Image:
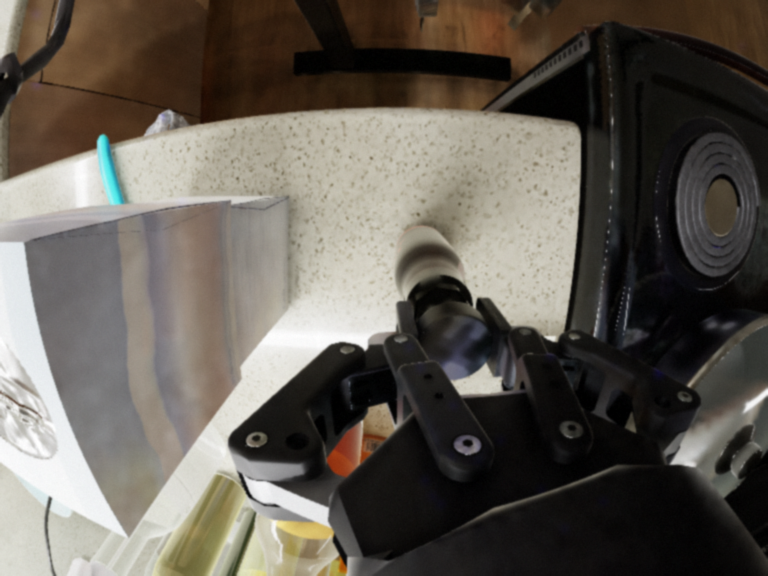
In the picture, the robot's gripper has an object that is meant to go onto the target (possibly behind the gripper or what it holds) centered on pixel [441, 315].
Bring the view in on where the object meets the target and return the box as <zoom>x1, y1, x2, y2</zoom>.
<zoom>370, 270, 520, 420</zoom>
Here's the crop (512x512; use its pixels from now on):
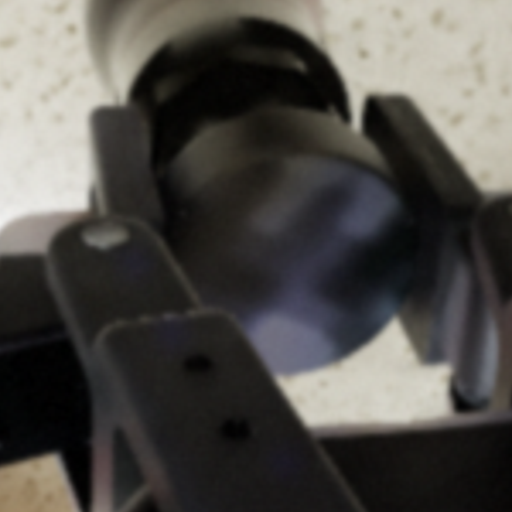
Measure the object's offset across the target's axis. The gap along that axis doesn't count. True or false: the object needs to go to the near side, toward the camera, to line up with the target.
True
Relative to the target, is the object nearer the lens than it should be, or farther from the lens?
Farther
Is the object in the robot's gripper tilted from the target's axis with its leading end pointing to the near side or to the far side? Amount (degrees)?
Near side, 9°
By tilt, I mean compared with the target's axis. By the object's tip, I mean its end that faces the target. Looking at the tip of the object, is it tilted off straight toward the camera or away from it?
Toward
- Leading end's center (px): [271, 220]
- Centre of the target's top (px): [245, 154]
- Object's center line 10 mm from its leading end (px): [286, 263]
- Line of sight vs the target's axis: 22°
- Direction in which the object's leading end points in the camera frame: [-0.03, -0.40, 0.91]
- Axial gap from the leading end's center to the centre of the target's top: 9 mm
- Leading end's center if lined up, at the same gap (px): [253, 180]
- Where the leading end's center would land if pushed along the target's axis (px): [262, 193]
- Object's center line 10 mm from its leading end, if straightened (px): [282, 253]
